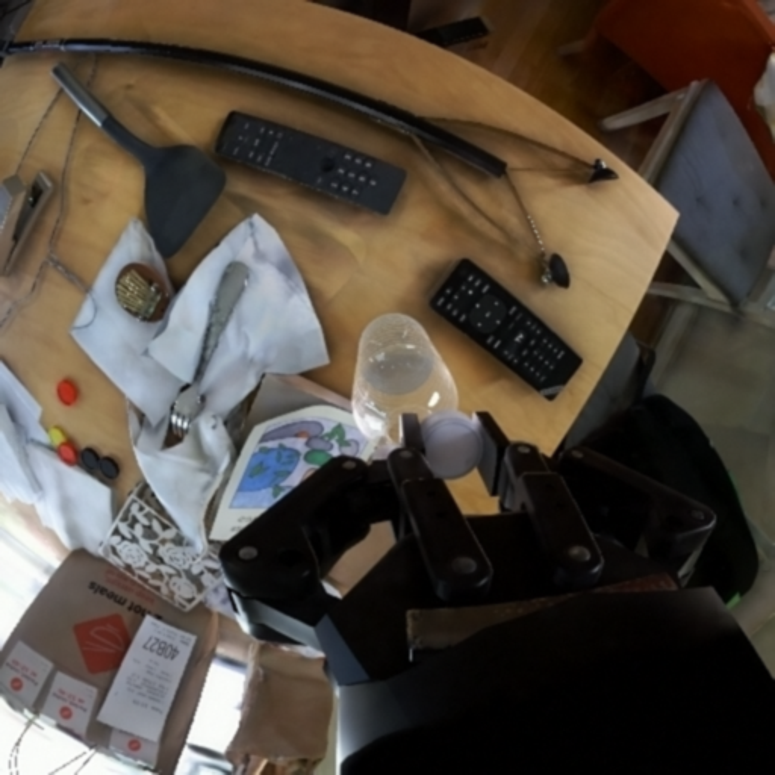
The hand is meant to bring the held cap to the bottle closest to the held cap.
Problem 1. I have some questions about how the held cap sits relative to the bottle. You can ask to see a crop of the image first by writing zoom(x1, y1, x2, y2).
zoom(330, 290, 520, 480)
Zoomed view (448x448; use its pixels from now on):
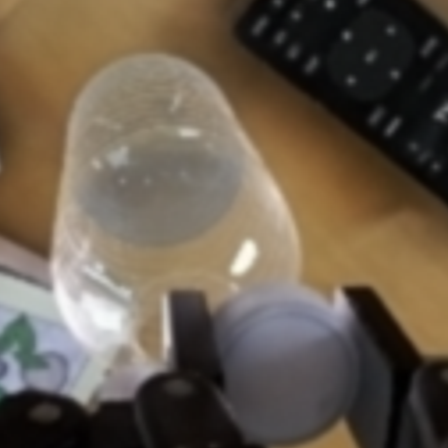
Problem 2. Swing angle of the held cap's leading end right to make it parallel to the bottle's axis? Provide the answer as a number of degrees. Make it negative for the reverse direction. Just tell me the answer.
2
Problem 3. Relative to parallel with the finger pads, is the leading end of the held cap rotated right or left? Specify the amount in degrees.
0°
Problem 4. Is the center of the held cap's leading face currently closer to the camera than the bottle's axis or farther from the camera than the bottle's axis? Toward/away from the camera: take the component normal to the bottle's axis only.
closer
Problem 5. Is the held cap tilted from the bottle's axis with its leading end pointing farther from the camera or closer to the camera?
farther
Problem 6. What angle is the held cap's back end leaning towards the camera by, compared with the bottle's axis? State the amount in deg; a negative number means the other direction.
8
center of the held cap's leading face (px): (272, 356)
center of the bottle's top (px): (188, 331)
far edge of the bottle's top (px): (204, 386)
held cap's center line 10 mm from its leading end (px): (282, 376)
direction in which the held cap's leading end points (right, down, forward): [-0.03, -0.20, 0.98]
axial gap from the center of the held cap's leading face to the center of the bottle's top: 28 mm
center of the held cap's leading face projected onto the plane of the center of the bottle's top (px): (250, 295)
